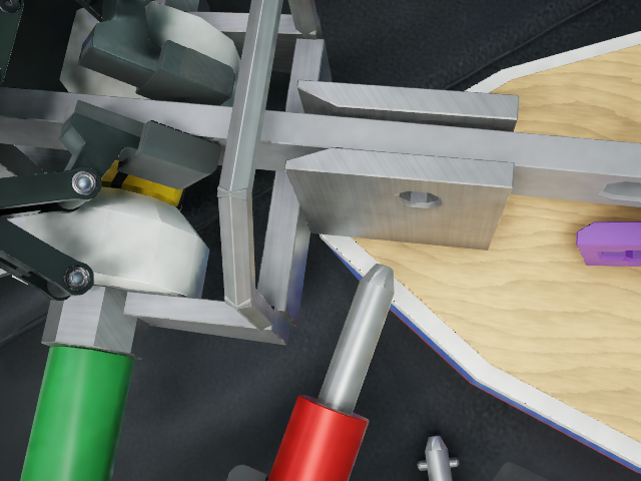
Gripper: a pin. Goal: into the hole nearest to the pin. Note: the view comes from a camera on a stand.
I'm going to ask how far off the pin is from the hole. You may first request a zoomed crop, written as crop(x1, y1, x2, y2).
crop(270, 170, 560, 460)
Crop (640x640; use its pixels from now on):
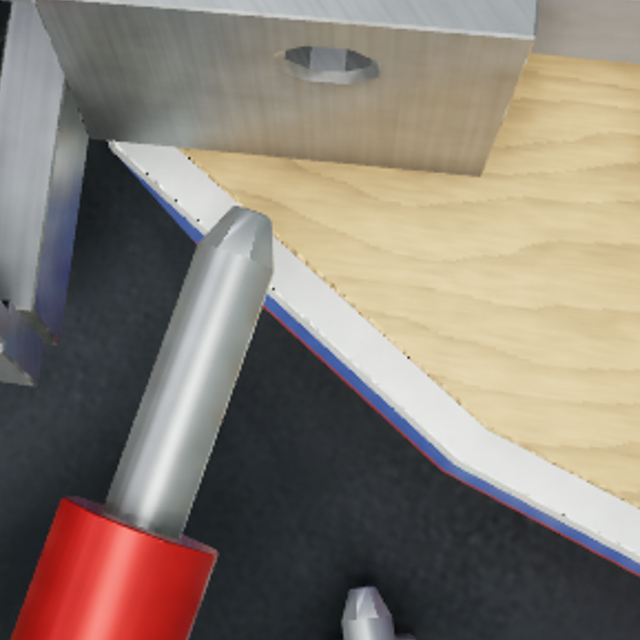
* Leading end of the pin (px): [252, 211]
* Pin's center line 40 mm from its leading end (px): [118, 588]
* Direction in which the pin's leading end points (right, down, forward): [0.34, -0.93, 0.12]
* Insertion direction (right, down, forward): [0.14, -0.96, 0.26]
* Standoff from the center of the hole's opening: 17 mm
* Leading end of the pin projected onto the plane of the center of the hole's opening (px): [271, 51]
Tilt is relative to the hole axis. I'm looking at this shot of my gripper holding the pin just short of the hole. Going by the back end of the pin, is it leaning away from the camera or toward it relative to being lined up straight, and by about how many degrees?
Away from the camera, 7°
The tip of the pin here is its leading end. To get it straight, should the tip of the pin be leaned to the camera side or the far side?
Lean it 7° to the far side.
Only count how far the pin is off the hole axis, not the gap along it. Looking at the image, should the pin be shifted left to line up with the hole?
No
